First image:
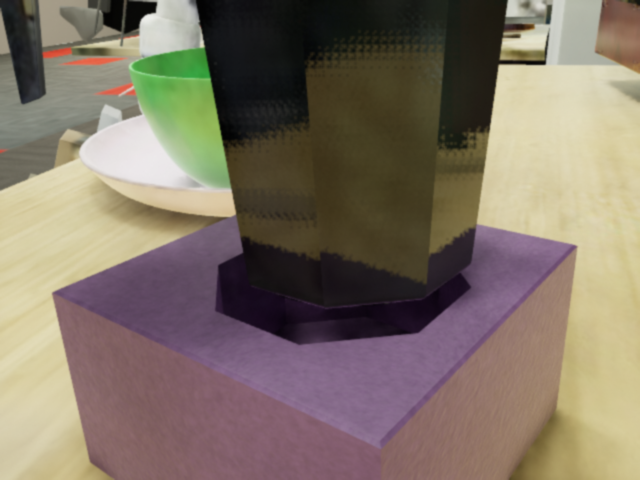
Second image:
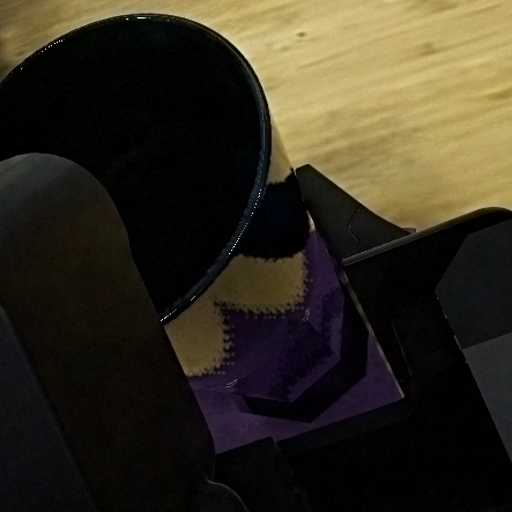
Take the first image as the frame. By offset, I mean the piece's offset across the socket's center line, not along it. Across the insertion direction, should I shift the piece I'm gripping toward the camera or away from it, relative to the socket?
I should shift it toward the camera.
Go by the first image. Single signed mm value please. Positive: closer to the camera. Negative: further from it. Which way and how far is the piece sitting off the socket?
-2.7
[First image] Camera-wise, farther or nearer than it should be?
Farther
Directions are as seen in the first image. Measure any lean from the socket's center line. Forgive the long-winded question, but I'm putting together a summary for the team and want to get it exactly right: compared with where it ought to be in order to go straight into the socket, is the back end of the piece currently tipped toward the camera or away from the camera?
Away
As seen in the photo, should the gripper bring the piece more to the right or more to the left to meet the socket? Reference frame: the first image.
It should bring it more to the left.
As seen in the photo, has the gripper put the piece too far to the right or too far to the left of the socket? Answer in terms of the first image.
It has put it too far to the right.
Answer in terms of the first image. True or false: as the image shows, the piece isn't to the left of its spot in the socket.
True
